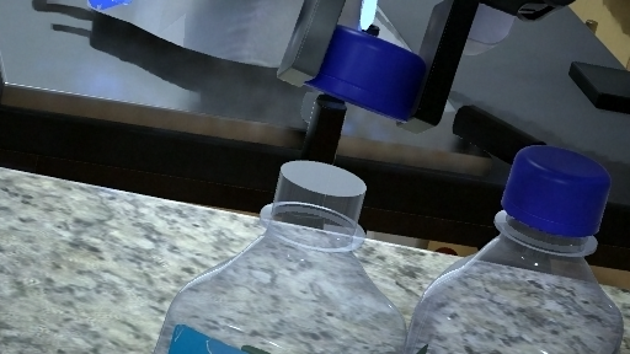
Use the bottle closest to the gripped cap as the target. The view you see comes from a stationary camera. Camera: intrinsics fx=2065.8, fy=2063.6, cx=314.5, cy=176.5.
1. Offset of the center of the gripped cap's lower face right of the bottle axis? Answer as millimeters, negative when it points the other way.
+3.0
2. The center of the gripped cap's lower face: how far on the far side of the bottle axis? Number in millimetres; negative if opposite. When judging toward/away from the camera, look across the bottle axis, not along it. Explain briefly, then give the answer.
Leading end at (353, 103), bottle at (323, 178)
Gap along the axis ≈ 26.4 mm
Pushed straight on, it lands at (331, 190)
Its miss has a component of 10.5 px closer to the camera
Scale that way ≈ 1.2 px/mm
Offset = 10.5 / 1.2 = 8.8 mm
=> -8.8
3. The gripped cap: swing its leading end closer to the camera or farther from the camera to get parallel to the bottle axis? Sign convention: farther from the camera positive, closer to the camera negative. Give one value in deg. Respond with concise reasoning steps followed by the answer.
If it were straight, the gripped cap would be seen about 73° from end-on
It's seen about 92° from end-on
Its upper end leans 92 - 73 = 19° farther from the camera, so its leading end points closer to the camera
=> +19
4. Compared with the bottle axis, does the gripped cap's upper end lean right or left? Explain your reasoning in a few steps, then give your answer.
Leading end at (353, 103)
10 mm back along its center line: (367, 69)
If it were straight, that would be at (362, 69)
The difference has a component of 4.5 px right
At about 3.66 px/mm, that's 4.5 / 3.66 = 1.2 mm
Its upper end leans asin(1.2 / 10) = 7° that way, so its leading end points left
=> right
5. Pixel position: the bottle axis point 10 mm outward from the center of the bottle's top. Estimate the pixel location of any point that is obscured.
(331, 145)
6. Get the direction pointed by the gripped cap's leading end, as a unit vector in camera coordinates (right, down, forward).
[-0.36, 0.93, 0.01]
